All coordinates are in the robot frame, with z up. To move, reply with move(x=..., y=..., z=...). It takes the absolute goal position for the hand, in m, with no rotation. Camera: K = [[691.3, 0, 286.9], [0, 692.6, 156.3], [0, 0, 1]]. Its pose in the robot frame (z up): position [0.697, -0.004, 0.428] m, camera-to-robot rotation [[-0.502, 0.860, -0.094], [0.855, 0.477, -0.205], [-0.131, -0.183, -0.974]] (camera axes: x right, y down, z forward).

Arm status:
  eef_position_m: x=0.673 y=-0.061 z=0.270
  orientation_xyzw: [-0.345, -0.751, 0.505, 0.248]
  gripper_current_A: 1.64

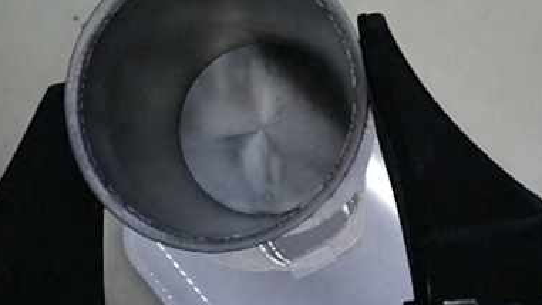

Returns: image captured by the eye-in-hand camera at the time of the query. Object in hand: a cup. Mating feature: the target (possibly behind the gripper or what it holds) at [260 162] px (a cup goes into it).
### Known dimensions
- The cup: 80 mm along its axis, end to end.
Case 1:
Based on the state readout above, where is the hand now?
x=0.673 y=-0.061 z=0.270
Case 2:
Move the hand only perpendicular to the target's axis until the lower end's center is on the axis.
move(x=0.681, y=-0.066, z=0.270)
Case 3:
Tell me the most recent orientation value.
[-0.345, -0.751, 0.505, 0.248]
